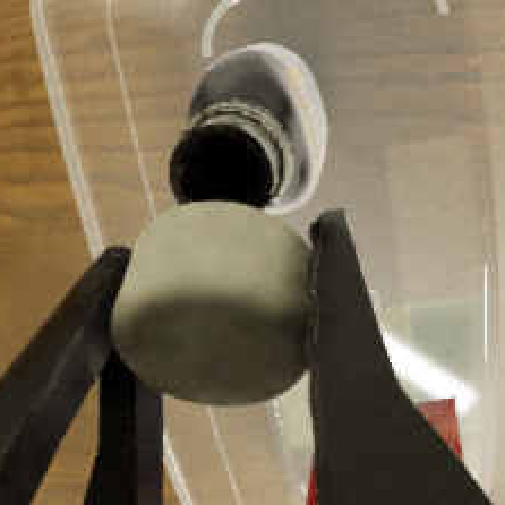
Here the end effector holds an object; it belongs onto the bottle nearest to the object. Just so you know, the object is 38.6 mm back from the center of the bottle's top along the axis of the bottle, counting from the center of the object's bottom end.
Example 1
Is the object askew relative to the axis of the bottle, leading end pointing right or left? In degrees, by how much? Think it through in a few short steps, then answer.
Leading end at [223, 275]
10 mm back along its center line: [214, 322]
If it were straight, that would be at [207, 306]
The difference has a component of 6.3 px right
At about 6.78 px/mm, that's 6.3 / 6.78 = 0.9 mm
Its tail end leans asin(0.9 / 10) = 5° that way, so its leading end points left
Answer: Left, 5°
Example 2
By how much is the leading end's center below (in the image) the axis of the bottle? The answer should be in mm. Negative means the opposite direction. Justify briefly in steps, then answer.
Leading end at [223, 275], bottle at [219, 177]
Gap along the axis ≈ 38.6 mm
Pushed straight on, it lands at [263, 200]
Its miss has a component of 20.6 px down in the image
Scale that way ≈ 4.29 px/mm
Offset = 20.6 / 4.29 = 4.8 mm
Answer: +4.8
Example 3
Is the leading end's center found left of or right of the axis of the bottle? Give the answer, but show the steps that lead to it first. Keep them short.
Leading end at [223, 275], bottle at [219, 177]
Gap along the axis ≈ 38.6 mm
Pushed straight on, it lands at [263, 200]
Its miss has a component of 44.5 px right
Scale that way ≈ 4.4 px/mm
Offset = 44.5 / 4.4 = 10.1 mm
Answer: Right
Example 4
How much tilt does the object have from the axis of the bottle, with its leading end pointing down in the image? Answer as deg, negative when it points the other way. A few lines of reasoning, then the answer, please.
Leading end at [223, 275]
10 mm back along its center line: [214, 322]
If it were straight, that would be at [207, 306]
The difference has a component of 17.5 px down in the image
At about 5.97 px/mm, that's 17.5 / 5.97 = 2.9 mm
Its tail end leans asin(2.9 / 10) = 17° that way, so its leading end points up in the image
Answer: -17
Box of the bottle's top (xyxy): [167, 124, 273, 228]
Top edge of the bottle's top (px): [218, 123]
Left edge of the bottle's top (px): [167, 174]
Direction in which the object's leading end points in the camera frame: [0.09, -0.55, 0.83]
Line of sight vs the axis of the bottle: 21°
